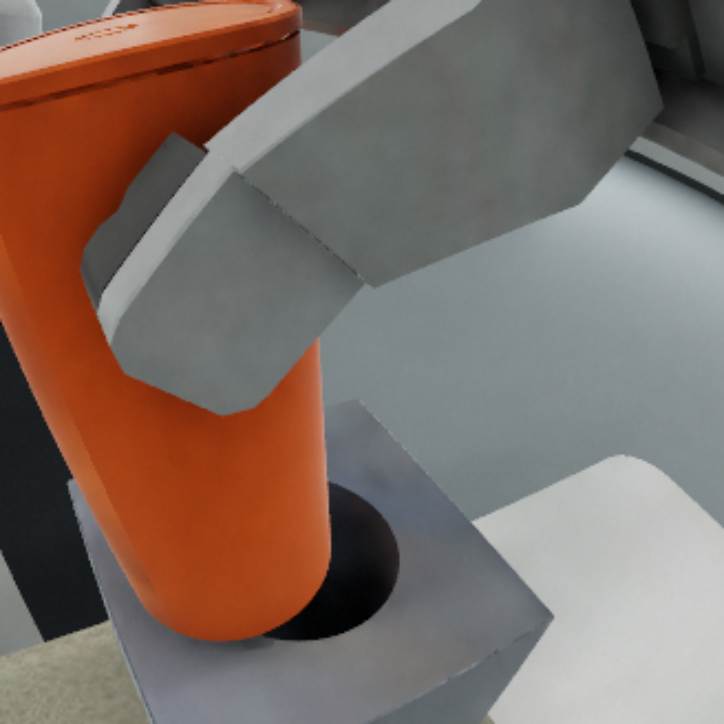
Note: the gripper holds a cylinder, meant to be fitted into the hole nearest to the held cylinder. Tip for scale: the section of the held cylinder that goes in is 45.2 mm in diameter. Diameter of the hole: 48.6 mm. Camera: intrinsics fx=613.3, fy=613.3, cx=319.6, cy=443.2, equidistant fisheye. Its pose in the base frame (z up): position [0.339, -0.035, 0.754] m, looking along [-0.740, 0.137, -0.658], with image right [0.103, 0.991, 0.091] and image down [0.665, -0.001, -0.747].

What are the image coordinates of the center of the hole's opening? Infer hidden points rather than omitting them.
(295, 550)

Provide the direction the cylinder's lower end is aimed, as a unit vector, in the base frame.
[-0.08, 0.14, -0.99]

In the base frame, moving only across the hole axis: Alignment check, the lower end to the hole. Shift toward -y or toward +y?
+y

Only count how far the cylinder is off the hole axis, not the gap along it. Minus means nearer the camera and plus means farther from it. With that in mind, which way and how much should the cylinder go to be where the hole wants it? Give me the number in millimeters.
+4.8 mm

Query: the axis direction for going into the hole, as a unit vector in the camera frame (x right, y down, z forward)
[-0.09, 0.75, 0.66]

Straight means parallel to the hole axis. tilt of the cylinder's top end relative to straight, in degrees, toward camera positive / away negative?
+5°

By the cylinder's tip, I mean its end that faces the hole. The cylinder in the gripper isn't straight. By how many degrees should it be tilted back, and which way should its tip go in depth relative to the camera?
5°, tip toward the camera

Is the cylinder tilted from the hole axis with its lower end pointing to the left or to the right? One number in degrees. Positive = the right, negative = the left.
8

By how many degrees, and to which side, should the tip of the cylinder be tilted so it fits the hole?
8° to the left

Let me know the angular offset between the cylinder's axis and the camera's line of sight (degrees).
35

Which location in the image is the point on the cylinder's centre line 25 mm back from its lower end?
(207, 478)

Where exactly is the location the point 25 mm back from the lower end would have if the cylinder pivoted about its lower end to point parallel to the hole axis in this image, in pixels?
(226, 470)

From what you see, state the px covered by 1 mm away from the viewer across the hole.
3.3

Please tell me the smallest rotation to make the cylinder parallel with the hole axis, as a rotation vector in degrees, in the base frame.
[-8, -4, 0]

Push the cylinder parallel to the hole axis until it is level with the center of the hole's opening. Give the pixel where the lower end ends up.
(229, 564)

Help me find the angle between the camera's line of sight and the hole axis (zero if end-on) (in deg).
39

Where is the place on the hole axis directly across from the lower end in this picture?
(296, 536)

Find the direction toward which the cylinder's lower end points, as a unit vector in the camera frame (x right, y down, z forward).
[0.05, 0.69, 0.73]

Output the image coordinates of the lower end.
(228, 550)

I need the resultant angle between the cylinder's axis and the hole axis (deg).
9
